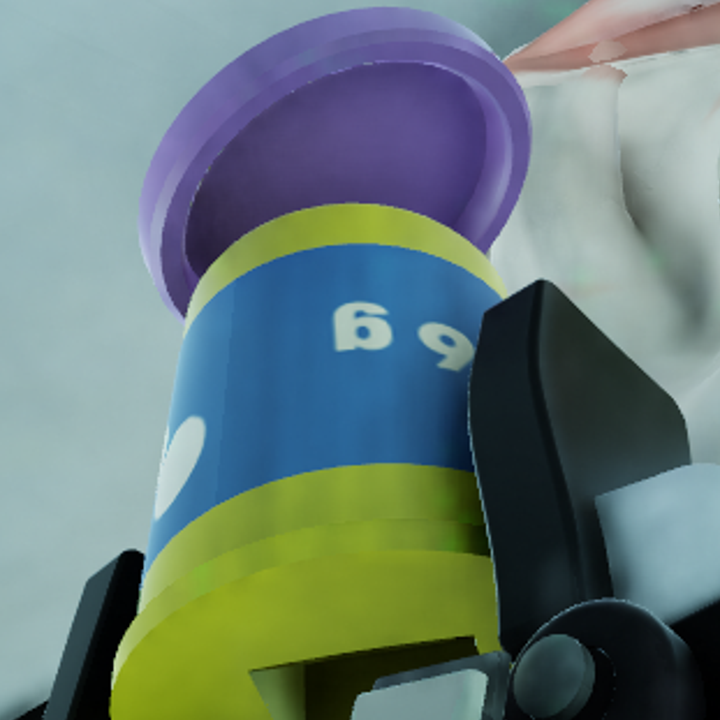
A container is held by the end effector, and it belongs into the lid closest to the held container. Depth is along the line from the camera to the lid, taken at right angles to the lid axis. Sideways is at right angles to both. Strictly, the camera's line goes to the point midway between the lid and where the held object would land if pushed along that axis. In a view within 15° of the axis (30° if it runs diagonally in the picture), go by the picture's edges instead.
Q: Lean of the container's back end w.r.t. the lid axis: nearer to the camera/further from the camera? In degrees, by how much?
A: Nearer, 11.6°
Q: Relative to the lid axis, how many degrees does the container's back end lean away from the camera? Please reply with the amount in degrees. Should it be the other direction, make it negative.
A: -11.6
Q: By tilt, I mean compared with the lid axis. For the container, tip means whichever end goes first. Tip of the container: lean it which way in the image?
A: Left
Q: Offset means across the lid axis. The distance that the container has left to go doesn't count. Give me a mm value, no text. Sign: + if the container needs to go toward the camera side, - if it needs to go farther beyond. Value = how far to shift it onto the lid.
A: 1.9
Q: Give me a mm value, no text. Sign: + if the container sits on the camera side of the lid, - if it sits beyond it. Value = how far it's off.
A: -1.9
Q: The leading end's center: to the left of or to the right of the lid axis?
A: Left
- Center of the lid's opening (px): [353, 212]
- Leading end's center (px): [348, 325]
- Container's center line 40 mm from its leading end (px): [363, 639]
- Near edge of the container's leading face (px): [289, 206]
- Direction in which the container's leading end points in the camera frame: [-0.03, -0.61, 0.79]
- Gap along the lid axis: 1.32 cm
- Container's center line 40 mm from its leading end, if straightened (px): [512, 626]
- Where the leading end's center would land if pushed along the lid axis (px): [307, 250]
